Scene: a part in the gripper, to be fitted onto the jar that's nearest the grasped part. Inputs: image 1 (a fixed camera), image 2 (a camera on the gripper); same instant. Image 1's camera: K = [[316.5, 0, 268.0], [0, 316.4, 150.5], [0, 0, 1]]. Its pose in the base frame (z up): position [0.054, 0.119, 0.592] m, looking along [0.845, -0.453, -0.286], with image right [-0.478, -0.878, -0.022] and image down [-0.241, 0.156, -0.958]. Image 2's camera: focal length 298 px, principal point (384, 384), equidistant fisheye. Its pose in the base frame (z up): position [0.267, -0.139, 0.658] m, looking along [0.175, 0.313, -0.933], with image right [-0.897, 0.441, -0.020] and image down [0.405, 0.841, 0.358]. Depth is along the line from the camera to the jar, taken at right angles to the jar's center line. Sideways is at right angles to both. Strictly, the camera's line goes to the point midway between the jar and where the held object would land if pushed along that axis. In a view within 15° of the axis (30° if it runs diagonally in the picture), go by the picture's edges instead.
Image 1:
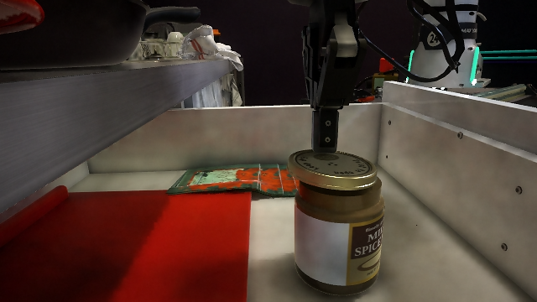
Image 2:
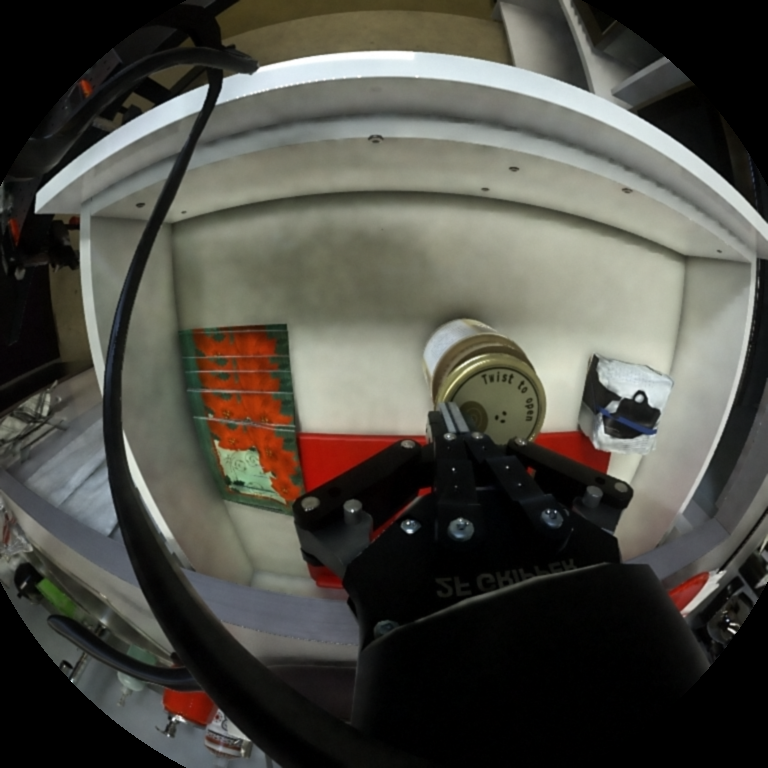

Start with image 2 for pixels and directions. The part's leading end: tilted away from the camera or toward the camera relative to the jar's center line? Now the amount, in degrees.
4° away

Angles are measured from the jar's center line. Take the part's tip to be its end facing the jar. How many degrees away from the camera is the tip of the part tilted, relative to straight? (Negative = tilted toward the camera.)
4°

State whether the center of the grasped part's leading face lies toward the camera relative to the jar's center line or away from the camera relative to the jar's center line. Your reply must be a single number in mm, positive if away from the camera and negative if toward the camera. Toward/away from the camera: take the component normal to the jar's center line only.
4.2

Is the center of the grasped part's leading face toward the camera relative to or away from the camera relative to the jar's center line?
away

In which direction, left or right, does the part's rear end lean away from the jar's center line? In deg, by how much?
4° right

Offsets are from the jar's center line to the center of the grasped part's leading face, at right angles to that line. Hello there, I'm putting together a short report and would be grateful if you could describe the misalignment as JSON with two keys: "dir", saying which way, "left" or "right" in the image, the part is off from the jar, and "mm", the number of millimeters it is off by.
{"dir": "left", "mm": 6.0}

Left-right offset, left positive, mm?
6.0 mm
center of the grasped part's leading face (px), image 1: (330, 172)
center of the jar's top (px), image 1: (339, 179)
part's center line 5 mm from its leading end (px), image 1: (331, 166)
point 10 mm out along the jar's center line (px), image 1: (339, 168)
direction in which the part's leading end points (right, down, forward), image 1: [-0.07, 0.95, 0.29]
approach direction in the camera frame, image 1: [0.02, 0.96, 0.29]
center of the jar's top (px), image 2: (492, 396)
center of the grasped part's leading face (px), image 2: (490, 411)
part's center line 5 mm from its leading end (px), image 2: (493, 414)
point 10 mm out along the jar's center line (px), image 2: (497, 403)
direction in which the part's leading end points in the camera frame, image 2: [0.01, -0.27, 0.96]
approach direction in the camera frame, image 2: [0.02, -0.36, 0.93]
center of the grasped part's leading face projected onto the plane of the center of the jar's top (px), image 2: (487, 407)
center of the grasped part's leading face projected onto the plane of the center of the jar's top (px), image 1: (330, 179)
